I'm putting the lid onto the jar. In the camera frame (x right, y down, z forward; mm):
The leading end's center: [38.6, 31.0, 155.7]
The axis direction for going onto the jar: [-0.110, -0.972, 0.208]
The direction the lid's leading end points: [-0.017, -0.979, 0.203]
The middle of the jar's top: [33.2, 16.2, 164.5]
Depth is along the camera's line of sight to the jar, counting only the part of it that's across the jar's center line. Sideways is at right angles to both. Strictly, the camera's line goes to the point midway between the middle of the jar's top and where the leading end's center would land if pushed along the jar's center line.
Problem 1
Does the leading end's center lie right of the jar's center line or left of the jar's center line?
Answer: Right

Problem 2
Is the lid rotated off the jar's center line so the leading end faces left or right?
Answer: Right

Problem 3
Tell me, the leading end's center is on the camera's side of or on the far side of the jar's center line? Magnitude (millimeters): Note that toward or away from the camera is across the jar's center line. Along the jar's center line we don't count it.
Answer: Camera's side, 4.6 mm
